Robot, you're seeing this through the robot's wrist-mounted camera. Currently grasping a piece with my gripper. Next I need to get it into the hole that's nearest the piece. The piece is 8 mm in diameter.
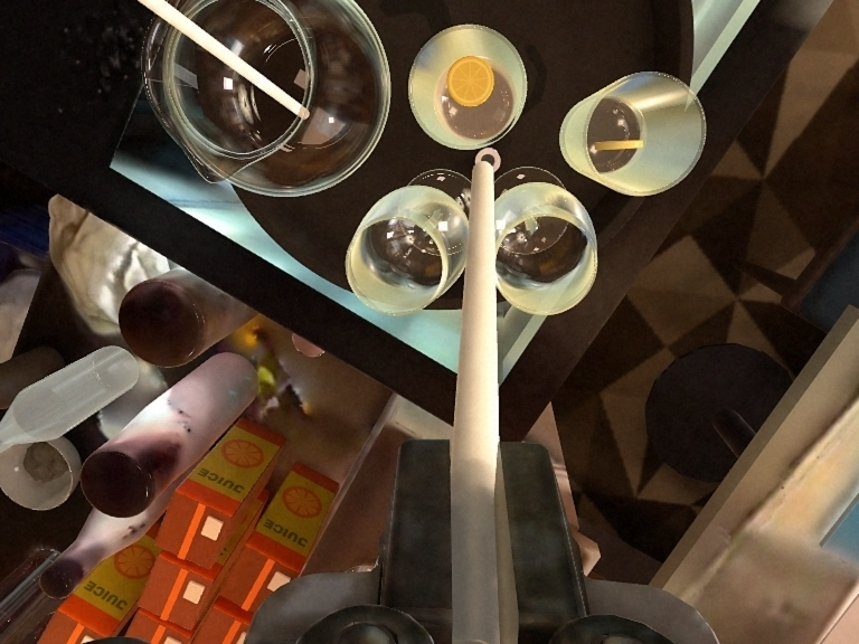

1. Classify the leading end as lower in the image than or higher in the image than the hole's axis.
higher

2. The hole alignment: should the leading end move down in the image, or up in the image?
down

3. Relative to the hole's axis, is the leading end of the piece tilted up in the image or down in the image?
up

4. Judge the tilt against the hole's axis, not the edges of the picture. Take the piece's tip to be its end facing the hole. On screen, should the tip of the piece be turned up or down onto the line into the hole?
down
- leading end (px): [482, 171]
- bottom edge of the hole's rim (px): [487, 168]
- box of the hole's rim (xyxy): [480, 153, 495, 168]
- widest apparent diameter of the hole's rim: 15 px
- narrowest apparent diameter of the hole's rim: 14 px
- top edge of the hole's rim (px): [487, 153]
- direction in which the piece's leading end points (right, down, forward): [0.08, -0.49, 0.87]

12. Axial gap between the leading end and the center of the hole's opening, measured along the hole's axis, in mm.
Unclear when looking along the axis: roughly 183 to 230 mm. A look from the side would help.
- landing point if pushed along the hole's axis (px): [487, 158]
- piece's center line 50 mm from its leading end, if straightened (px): [480, 178]
